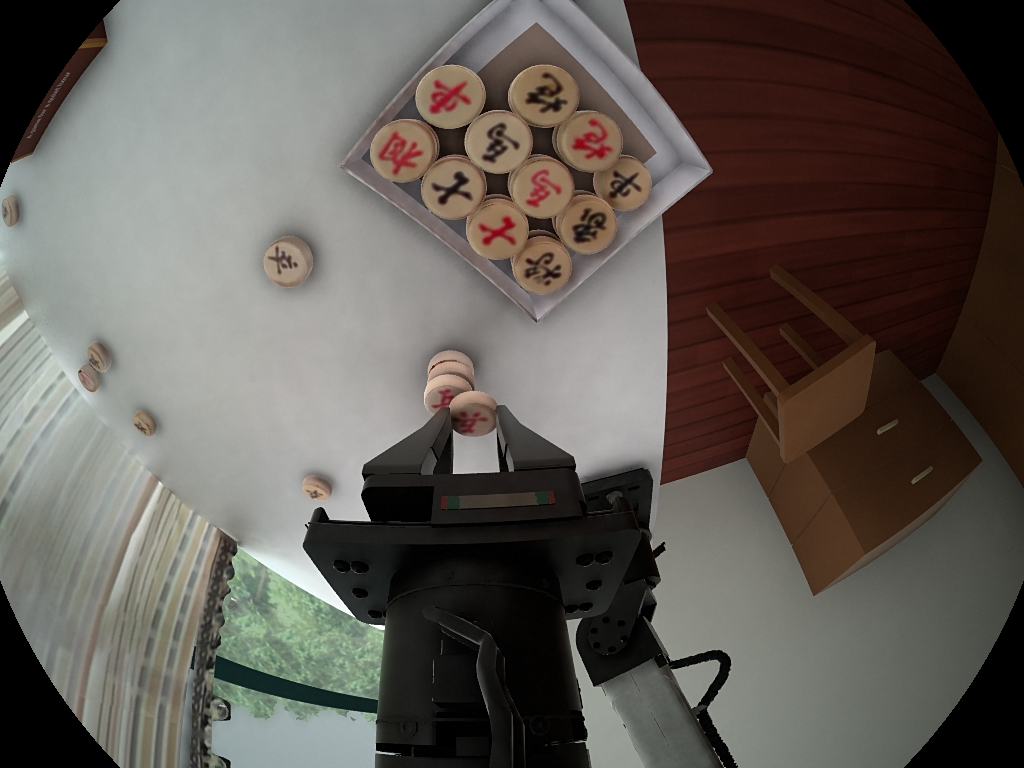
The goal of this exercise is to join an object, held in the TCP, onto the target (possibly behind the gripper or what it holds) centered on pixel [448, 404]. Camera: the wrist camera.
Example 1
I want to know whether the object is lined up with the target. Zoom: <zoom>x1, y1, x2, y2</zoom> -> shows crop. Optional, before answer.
<zoom>400, 310, 570, 480</zoom>
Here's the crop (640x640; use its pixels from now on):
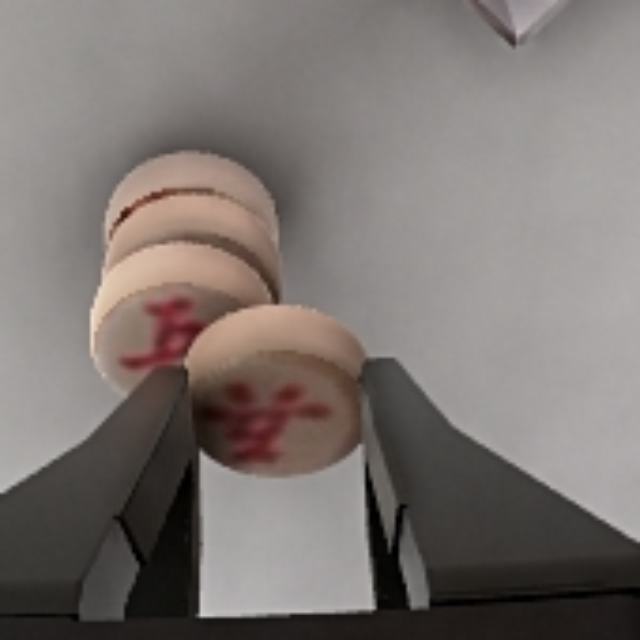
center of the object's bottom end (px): (277,368)
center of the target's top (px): (181,354)
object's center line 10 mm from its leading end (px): (277,420)
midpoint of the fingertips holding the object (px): (278,400)
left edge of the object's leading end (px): (184,365)
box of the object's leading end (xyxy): [184, 298, 370, 432]
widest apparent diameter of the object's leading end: 186 px
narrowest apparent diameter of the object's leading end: 133 px
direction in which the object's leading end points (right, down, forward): [-0.08, -0.66, 0.75]
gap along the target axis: 2.6 mm
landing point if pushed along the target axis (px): (277,355)
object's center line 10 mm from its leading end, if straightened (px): (277,419)
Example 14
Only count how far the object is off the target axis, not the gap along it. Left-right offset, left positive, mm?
-13.5 mm
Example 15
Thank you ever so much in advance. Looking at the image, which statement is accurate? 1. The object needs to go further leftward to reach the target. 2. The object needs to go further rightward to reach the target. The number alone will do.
1
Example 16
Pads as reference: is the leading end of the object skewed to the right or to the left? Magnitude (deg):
0°
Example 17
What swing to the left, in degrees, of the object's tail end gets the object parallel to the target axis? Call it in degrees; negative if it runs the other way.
0
